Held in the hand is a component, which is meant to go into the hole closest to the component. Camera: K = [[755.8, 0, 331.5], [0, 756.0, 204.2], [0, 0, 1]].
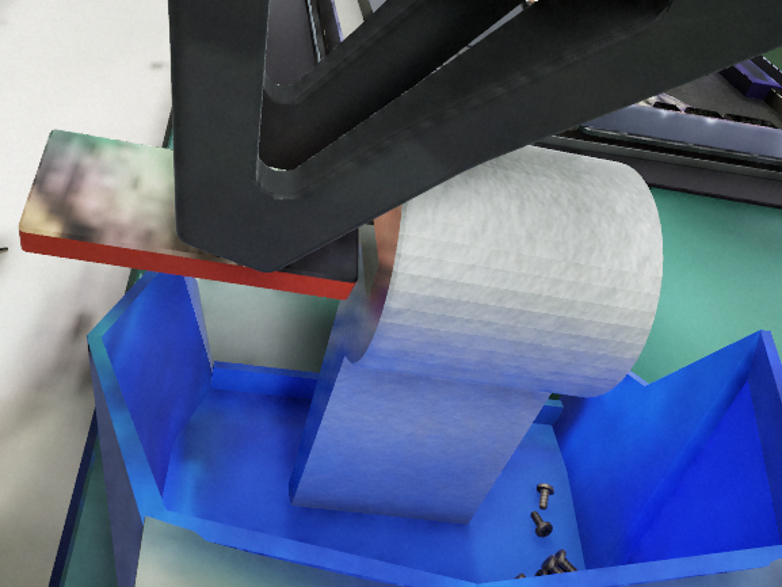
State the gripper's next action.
Roll the component 18 degrees counterclockwise, as seen from its tail end. Then guide it straight in.

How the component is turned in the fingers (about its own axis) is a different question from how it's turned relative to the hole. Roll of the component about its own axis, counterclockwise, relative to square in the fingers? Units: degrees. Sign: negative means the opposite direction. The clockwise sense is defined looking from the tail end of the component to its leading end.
-16
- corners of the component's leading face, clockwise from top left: [359, 181], [359, 282], [348, 302], [349, 203]
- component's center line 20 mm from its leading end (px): [224, 218]
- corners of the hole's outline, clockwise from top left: [369, 186], [379, 264], [366, 301], [358, 221]
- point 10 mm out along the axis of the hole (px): [304, 230]
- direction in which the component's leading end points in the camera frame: [0.97, 0.17, 0.18]
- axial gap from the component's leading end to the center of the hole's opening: 2.2 mm
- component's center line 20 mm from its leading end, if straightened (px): [224, 219]
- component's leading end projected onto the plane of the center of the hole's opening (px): [367, 242]
